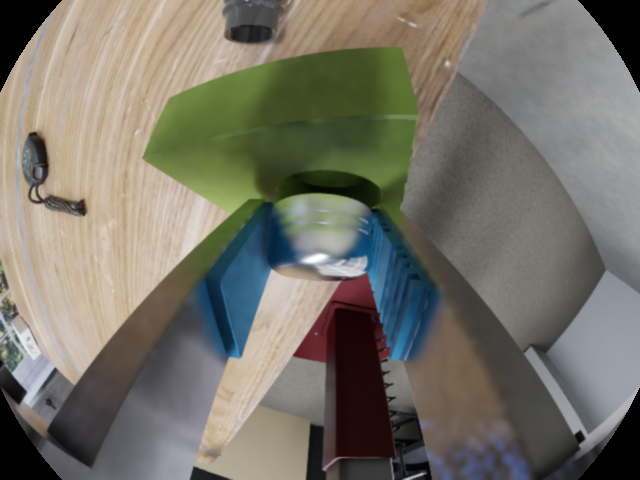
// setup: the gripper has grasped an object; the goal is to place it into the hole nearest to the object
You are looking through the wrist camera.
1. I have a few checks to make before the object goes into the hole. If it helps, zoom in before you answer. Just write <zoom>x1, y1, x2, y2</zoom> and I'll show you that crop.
<zoom>190, 140, 430, 380</zoom>
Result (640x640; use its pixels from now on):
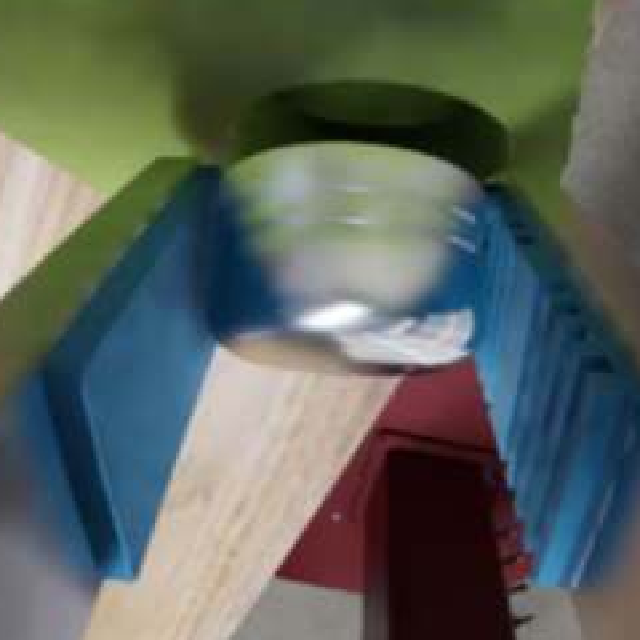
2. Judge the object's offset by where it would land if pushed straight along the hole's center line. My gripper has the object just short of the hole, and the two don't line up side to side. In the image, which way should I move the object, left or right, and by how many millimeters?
Right, 2 mm
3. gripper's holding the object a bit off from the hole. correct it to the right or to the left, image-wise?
to the right
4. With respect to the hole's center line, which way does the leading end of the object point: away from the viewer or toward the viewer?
away
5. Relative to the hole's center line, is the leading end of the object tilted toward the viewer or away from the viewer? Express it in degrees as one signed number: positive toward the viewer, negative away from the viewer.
-3
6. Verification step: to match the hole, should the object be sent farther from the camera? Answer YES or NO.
YES
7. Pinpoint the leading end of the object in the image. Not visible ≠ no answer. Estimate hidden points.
(352, 203)
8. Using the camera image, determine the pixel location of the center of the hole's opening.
(371, 150)
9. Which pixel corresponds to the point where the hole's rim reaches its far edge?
(366, 196)
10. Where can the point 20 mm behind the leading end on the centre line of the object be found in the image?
(343, 362)
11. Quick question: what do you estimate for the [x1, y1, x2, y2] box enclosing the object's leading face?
[218, 142, 486, 244]
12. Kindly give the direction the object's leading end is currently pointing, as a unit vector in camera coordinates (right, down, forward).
[0.05, -0.96, 0.27]
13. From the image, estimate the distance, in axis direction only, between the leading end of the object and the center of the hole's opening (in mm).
9 mm
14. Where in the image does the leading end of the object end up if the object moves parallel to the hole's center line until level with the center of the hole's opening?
(356, 138)
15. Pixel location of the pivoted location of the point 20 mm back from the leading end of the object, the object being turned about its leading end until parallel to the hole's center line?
(341, 363)
